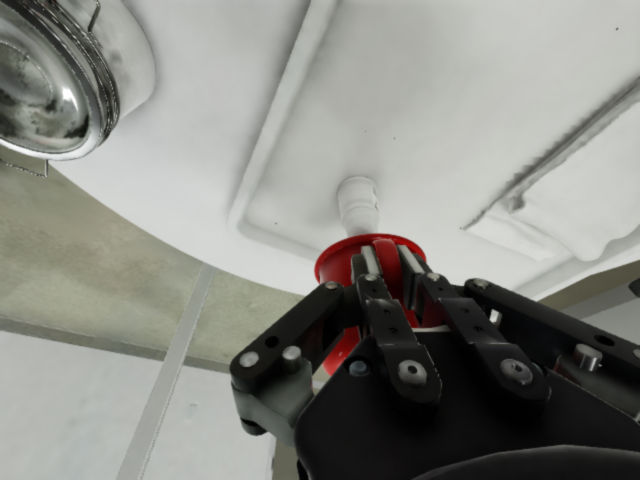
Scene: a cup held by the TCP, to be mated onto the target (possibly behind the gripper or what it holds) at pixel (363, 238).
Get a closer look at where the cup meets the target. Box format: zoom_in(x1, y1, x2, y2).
zoom_in(290, 190, 450, 350)
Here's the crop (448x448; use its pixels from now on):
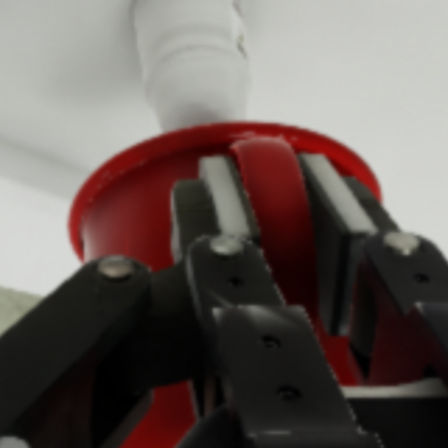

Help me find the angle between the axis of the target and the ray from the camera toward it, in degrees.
46 degrees

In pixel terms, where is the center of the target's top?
x=204, y=136

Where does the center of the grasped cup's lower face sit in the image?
x=220, y=218

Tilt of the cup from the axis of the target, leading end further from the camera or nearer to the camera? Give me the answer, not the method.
Nearer

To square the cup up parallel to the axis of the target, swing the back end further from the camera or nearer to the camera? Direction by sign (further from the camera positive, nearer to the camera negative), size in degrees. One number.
-4

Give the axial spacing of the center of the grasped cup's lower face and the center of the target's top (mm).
35 mm

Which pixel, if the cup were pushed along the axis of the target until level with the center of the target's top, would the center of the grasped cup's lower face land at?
x=209, y=135

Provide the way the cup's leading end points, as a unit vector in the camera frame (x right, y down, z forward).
[0.00, -0.76, 0.65]

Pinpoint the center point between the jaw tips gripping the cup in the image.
x=257, y=198
